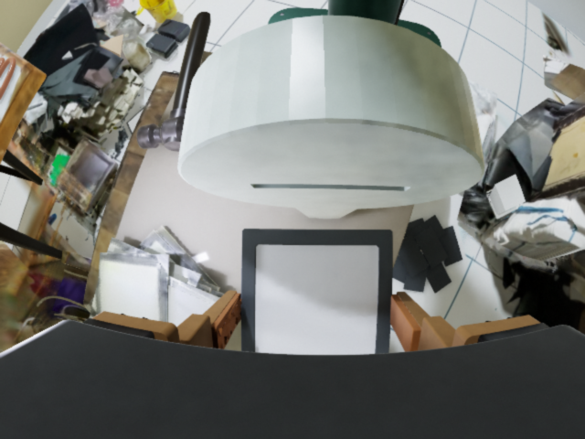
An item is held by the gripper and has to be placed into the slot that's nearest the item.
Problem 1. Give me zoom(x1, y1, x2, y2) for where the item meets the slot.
zoom(150, 109, 480, 439)
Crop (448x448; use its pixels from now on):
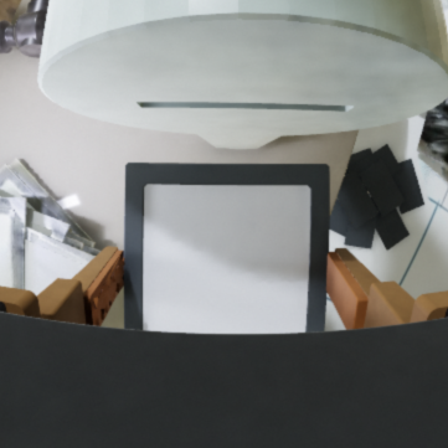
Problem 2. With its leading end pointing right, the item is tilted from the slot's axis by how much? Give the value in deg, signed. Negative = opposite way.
-1
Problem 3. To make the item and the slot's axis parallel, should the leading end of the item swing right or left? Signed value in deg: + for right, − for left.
1
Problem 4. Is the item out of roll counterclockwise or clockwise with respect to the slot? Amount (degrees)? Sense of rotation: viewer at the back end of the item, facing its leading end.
0 degrees
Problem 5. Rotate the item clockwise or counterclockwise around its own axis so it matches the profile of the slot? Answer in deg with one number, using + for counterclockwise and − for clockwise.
0
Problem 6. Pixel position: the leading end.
(227, 163)
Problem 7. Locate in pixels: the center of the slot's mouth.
(246, 105)
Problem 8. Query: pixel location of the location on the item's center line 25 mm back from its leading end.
(226, 241)
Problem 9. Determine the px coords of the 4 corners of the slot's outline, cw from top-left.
(135, 101), (354, 106), (347, 111), (141, 107)
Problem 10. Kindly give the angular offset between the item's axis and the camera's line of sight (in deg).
85
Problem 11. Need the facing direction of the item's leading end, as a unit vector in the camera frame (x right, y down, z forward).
[0.02, -0.99, 0.12]
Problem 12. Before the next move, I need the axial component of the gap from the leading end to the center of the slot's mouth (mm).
19.3
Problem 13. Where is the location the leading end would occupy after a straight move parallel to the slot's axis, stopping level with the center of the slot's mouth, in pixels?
(228, 105)
